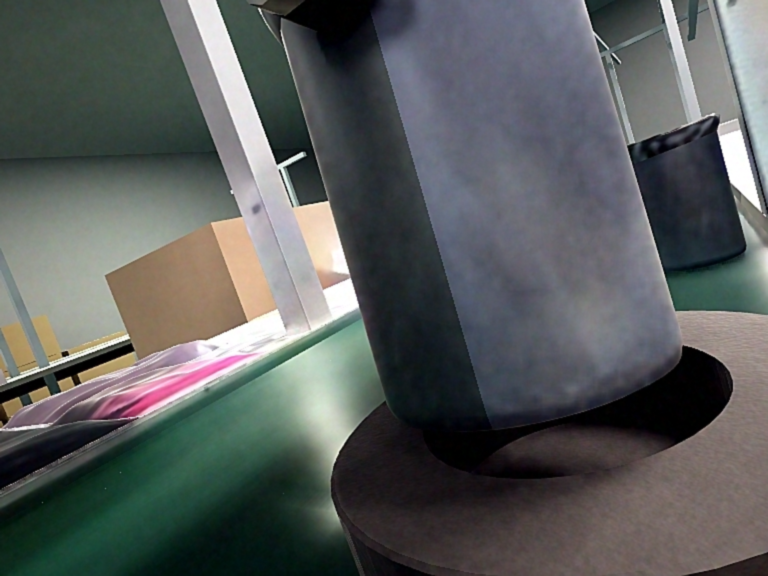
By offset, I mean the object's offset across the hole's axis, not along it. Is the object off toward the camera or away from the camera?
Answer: toward the camera

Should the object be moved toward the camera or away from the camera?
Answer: away from the camera

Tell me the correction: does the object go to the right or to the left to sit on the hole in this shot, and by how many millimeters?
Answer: To the right, 5.7 millimeters

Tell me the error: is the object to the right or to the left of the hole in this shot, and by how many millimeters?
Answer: To the left, 5.7 millimeters

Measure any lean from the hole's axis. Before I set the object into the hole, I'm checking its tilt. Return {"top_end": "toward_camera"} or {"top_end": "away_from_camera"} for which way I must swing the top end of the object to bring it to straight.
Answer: {"top_end": "toward_camera"}

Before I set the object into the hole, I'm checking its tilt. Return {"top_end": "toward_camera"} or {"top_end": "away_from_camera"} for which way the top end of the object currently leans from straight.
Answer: {"top_end": "away_from_camera"}

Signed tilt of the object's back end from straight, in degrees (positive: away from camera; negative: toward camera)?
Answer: +7°
